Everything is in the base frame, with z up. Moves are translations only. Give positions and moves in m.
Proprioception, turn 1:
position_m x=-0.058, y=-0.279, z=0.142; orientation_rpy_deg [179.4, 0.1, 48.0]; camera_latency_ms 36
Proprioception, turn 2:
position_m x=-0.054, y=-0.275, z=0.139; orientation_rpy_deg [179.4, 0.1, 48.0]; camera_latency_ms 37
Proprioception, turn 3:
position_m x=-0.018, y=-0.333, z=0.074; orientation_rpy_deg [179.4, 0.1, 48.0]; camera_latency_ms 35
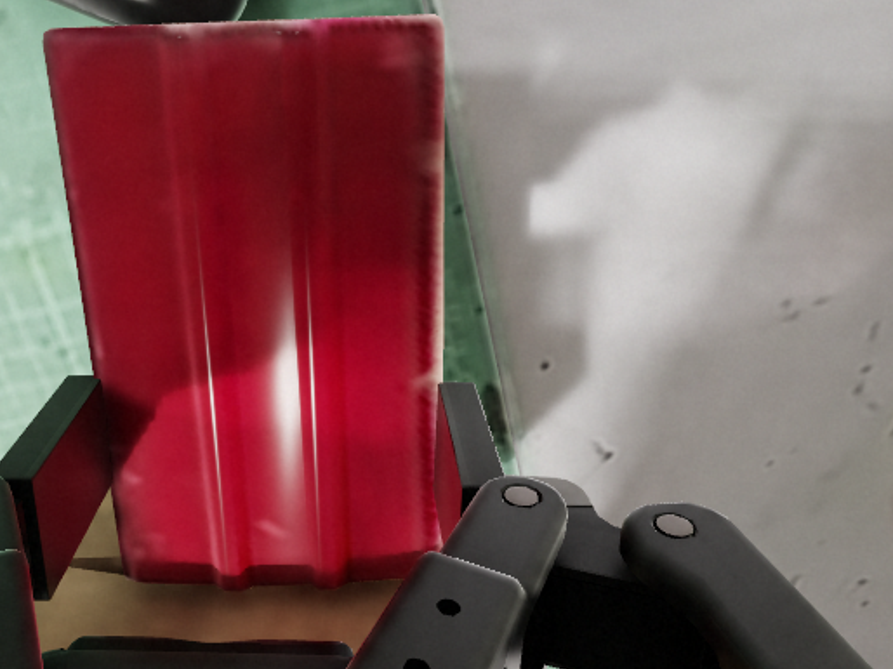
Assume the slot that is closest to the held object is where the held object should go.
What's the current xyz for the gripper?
x=-0.018, y=-0.333, z=0.074
